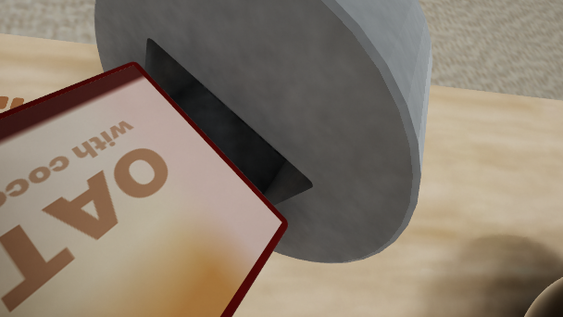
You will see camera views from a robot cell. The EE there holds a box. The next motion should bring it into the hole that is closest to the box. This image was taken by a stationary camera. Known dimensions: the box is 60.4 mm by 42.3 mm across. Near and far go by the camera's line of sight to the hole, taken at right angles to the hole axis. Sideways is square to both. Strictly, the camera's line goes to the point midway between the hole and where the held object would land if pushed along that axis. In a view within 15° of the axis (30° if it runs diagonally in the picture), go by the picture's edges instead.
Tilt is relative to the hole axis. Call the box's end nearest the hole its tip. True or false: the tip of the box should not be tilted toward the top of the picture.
False
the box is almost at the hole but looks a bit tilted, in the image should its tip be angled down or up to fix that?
its tip should be angled up.
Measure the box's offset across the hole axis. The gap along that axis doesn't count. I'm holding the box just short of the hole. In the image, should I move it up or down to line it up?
up
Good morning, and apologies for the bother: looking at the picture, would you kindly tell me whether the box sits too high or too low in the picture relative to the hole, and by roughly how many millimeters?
Too low, by 1.8 mm
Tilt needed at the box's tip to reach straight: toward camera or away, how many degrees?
Away, 1.5°
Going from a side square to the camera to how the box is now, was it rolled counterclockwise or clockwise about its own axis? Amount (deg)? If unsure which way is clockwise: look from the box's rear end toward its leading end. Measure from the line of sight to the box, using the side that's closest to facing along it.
8.5 degrees counterclockwise
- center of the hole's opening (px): (205, 142)
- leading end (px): (192, 162)
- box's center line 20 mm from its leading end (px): (139, 205)
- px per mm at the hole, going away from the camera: 1.4
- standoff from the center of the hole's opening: 8.5 mm
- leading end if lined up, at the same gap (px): (189, 157)
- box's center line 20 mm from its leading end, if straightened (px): (143, 209)
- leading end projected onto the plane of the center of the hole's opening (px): (208, 146)
